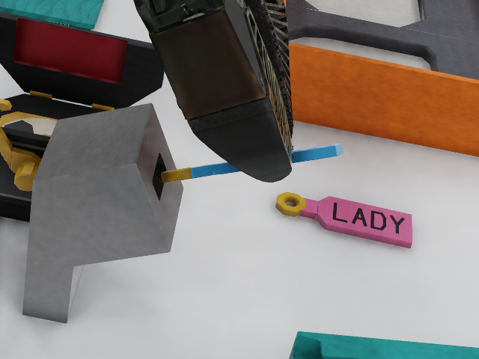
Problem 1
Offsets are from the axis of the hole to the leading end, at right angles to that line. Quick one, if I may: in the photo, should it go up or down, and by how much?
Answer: Up, 1 mm
